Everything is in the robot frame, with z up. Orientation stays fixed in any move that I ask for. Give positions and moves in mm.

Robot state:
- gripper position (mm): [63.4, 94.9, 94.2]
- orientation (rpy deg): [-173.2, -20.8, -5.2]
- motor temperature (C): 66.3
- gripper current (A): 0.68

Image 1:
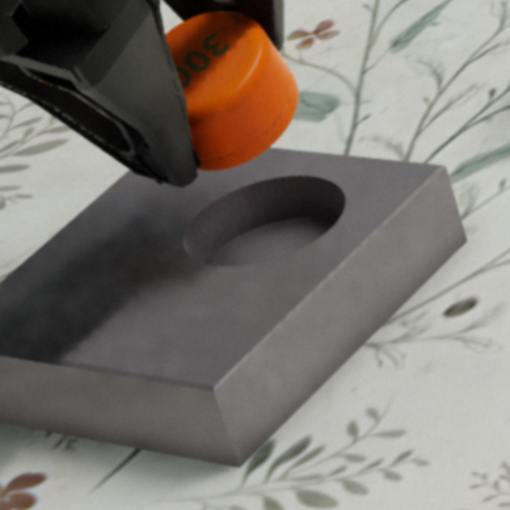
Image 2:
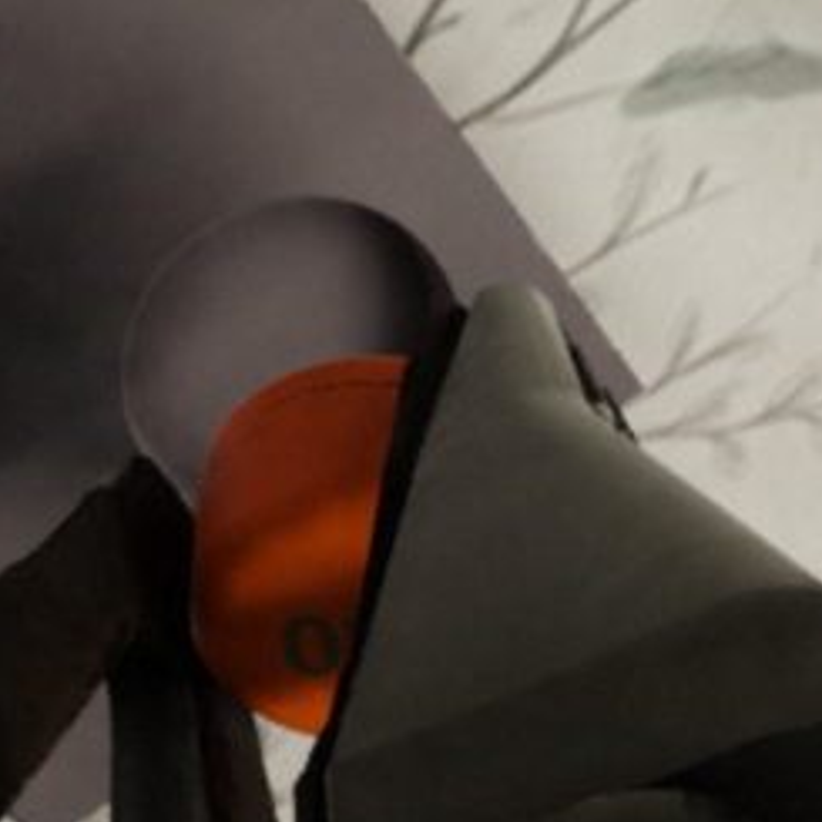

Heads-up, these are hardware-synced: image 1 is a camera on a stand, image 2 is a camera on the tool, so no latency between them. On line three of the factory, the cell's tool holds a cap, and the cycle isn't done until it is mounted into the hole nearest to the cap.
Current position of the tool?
[63.4, 94.9, 94.2]
